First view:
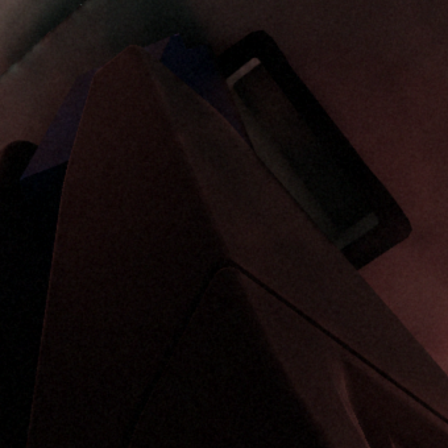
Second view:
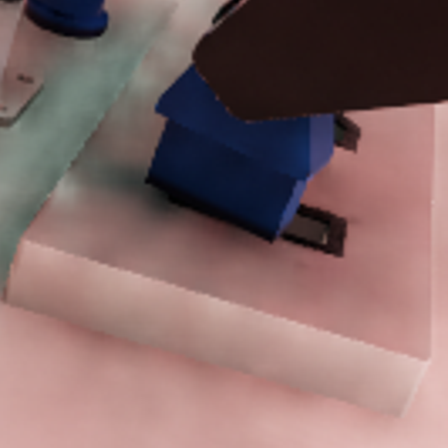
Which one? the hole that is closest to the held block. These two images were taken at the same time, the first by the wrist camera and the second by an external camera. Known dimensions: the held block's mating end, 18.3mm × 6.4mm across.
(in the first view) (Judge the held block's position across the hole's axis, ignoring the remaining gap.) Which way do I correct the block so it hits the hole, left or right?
right
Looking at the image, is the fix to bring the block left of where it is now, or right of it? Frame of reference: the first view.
The fix is to bring it right.
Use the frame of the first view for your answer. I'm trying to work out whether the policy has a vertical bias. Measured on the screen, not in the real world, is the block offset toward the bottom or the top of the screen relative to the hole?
Top
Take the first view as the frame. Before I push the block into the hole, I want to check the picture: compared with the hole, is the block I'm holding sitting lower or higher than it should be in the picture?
higher
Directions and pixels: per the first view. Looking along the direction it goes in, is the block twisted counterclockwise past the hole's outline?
No.
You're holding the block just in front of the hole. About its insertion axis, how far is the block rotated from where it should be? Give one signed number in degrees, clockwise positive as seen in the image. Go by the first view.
+15.3°
